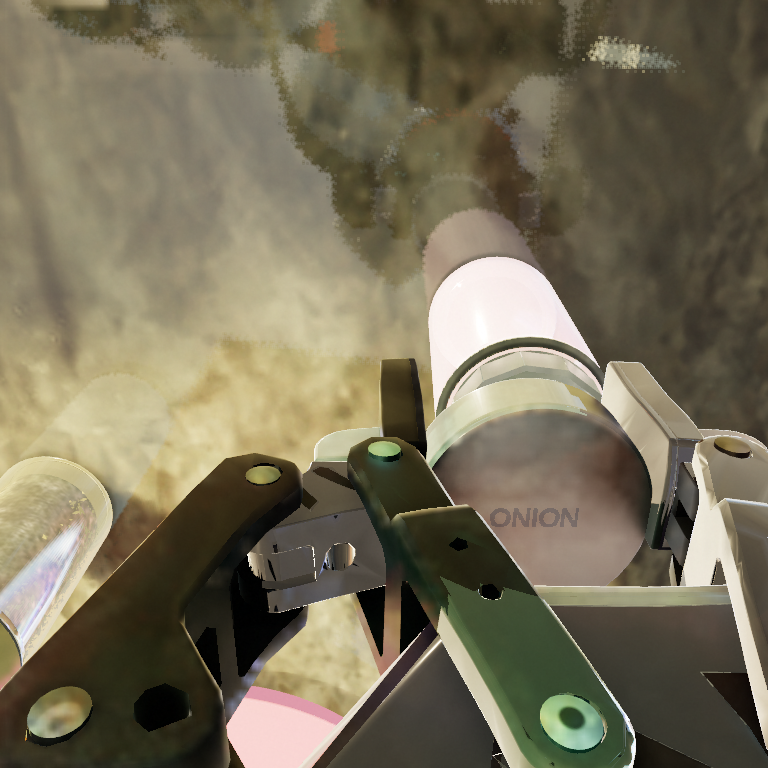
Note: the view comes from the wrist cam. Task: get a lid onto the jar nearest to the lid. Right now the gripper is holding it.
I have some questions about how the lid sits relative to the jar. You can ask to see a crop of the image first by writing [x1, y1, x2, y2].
[280, 150, 740, 610]
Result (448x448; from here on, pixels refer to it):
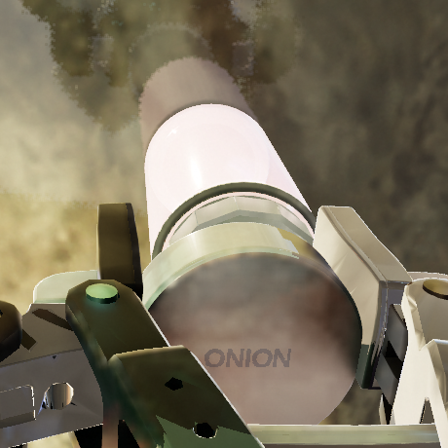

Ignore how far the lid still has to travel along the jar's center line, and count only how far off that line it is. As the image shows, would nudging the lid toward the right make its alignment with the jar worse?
No

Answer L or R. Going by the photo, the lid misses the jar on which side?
L

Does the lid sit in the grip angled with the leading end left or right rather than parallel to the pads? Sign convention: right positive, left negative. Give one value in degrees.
0

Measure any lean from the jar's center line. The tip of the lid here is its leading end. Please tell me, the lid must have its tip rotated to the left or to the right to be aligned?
To the right.

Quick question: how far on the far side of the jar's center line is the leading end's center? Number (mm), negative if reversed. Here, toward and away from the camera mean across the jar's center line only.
-7.6

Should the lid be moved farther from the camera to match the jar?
Yes

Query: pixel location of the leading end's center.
(233, 323)

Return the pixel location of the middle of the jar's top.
(245, 283)

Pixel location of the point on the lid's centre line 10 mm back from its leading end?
(243, 349)

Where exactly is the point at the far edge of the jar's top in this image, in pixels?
(263, 349)

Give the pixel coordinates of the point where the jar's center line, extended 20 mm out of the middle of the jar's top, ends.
(258, 326)

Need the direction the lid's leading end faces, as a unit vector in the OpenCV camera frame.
[-0.04, -0.38, 0.93]

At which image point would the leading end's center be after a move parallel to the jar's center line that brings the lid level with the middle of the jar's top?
(217, 260)

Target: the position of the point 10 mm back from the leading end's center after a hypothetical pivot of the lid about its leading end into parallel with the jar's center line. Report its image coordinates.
(240, 350)
